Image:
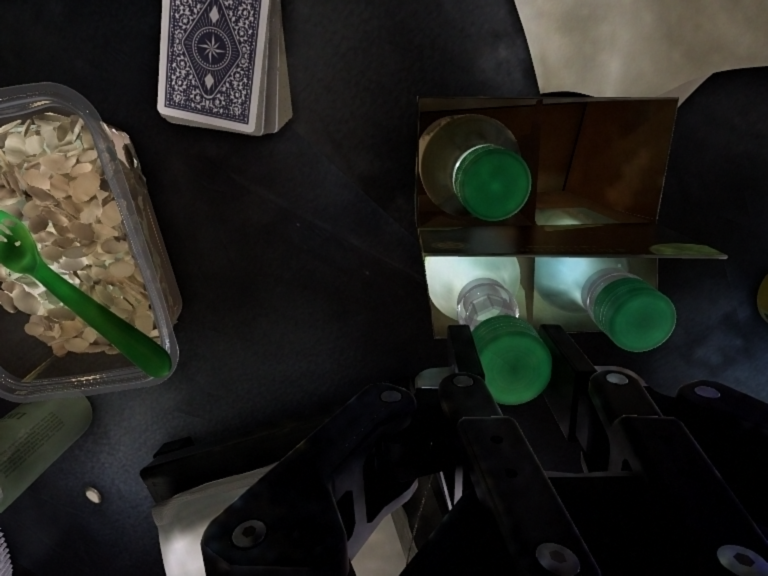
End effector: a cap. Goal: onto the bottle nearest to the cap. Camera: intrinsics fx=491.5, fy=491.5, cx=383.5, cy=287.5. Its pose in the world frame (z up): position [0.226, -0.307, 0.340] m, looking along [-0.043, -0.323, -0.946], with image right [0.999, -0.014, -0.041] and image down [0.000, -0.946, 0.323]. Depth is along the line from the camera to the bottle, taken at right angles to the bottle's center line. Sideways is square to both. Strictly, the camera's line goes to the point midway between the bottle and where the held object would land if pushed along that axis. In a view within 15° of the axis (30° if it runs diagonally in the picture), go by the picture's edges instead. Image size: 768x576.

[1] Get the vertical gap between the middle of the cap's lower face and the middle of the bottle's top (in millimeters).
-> 21.3
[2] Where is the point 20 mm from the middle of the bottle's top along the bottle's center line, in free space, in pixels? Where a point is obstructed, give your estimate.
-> (505, 353)
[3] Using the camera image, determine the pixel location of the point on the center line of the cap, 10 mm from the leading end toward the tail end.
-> (507, 359)
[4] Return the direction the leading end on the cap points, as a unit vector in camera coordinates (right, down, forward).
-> [0.03, -0.25, 0.97]
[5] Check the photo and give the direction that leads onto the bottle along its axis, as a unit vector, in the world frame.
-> [0.00, 0.00, -1.00]
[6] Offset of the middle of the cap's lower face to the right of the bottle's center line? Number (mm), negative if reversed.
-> -0.4
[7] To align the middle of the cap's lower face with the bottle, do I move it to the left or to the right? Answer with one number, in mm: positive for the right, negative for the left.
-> 0.4
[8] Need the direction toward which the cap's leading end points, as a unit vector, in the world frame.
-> [-0.01, -0.07, -1.00]
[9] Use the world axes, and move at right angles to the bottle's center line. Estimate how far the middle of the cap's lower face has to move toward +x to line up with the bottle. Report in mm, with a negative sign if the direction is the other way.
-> 1.6
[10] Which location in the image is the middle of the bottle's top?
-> (495, 330)
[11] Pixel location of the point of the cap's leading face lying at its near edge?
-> (487, 316)
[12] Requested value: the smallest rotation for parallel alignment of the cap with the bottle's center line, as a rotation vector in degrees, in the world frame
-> [4, -1, 0]
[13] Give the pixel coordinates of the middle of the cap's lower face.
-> (501, 348)
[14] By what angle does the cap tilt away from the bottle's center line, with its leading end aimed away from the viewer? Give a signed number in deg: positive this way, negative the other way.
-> 4
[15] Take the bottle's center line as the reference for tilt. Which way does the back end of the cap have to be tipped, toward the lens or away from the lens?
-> Away from the lens
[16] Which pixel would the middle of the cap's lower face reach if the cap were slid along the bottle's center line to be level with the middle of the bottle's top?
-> (491, 324)
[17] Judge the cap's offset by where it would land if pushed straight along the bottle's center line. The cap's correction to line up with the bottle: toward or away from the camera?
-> Away
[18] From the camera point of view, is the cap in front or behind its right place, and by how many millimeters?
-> In front, 2.9 mm
